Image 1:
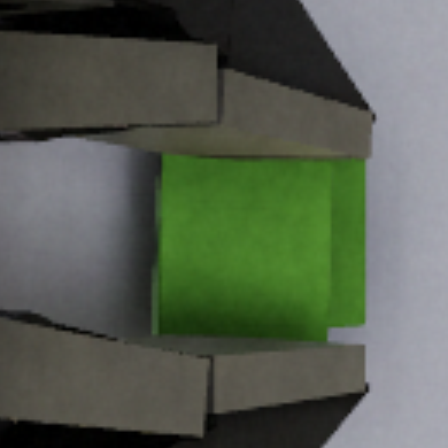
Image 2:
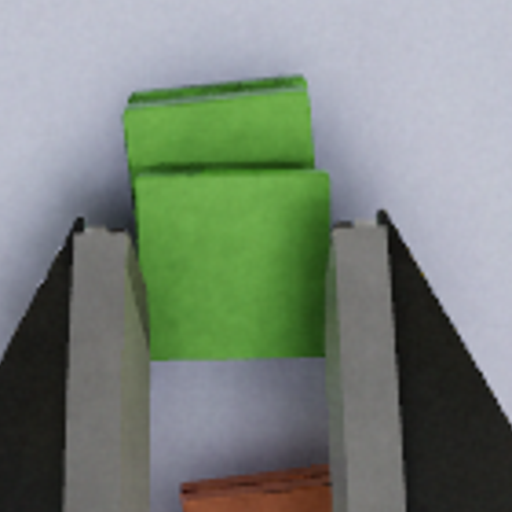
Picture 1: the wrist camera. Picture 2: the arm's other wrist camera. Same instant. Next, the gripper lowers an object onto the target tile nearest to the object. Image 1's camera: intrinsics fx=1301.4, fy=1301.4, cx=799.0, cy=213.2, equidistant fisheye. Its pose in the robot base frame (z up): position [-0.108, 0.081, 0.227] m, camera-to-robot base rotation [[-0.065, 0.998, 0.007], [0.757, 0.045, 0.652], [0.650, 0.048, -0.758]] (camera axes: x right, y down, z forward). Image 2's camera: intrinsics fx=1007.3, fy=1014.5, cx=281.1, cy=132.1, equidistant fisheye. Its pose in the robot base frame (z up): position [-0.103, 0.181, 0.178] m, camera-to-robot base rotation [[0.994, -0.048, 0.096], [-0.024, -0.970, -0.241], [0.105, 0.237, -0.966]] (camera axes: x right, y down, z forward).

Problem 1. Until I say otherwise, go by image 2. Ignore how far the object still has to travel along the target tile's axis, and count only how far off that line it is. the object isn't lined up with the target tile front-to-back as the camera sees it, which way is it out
back, away from the camera
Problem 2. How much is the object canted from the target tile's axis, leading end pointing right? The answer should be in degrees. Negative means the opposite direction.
3.8
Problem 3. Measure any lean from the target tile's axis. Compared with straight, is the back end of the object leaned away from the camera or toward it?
Toward the camera
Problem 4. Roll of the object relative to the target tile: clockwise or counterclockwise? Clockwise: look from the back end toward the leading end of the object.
Clockwise
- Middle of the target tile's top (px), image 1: [285, 242]
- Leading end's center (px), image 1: [240, 248]
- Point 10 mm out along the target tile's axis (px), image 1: [307, 247]
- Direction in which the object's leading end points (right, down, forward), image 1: [-0.72, 0.03, 0.70]
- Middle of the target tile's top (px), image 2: [224, 191]
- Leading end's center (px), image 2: [235, 263]
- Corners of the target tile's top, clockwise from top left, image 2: [119, 109], [310, 89], [323, 268], [143, 288]
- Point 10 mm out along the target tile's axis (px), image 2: [228, 214]
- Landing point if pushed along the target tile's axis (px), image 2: [232, 249]
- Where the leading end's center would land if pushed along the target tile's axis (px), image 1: [229, 245]
